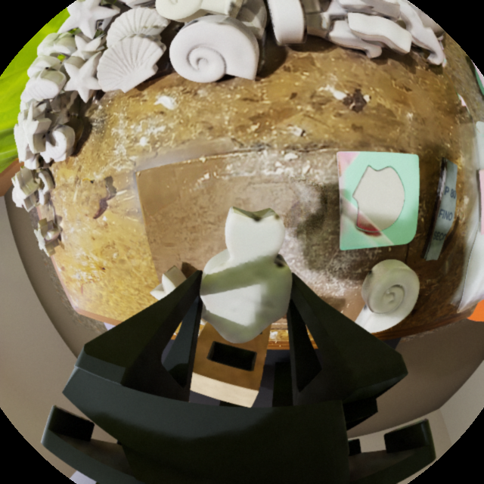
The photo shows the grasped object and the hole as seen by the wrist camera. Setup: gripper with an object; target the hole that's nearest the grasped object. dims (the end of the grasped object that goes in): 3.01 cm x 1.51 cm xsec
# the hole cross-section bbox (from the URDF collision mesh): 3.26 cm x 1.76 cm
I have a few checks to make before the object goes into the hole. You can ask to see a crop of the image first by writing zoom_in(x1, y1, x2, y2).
zoom_in(120, 180, 360, 420)
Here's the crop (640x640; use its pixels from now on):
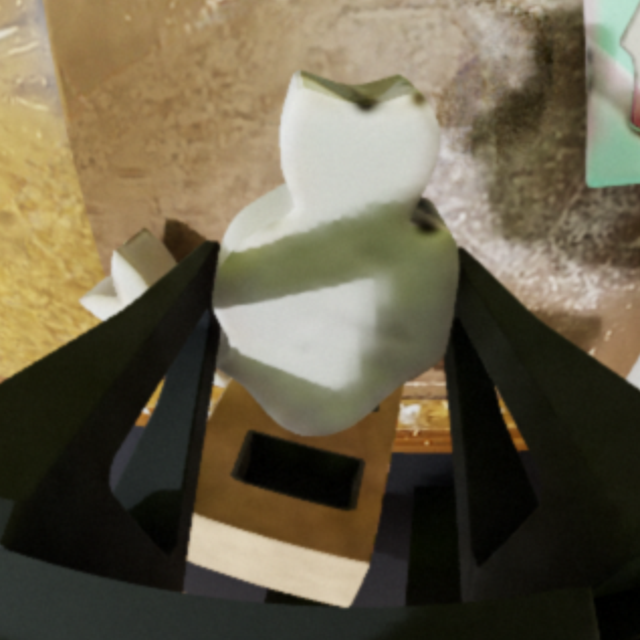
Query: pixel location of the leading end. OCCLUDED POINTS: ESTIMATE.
[307, 415]
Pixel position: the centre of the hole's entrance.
[298, 470]
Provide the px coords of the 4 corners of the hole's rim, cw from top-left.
[252, 431], [361, 460], [350, 509], [231, 476]
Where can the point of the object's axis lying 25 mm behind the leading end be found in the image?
[321, 341]
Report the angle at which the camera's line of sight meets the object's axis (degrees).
41.1
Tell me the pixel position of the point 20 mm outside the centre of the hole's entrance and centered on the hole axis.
[306, 426]
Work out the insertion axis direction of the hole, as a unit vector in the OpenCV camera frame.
[-0.13, 0.92, 0.38]
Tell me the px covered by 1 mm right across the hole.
3.6
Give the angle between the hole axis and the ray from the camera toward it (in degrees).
35.4
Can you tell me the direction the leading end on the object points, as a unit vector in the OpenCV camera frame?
[-0.14, 0.91, 0.38]
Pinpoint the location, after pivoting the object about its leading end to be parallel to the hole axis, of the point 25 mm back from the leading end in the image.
[320, 340]
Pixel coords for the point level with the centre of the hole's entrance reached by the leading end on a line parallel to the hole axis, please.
[297, 474]
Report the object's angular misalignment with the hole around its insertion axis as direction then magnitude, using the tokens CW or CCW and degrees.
CCW 15.7
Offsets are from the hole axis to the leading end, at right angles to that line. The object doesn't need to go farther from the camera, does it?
Yes, it does.
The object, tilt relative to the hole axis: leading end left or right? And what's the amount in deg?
0.7 deg left
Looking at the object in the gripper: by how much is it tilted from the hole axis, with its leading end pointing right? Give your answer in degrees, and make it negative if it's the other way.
-0.7
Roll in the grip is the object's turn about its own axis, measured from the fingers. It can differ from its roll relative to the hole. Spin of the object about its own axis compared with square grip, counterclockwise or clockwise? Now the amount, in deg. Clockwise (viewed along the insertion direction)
4.5 deg counterclockwise
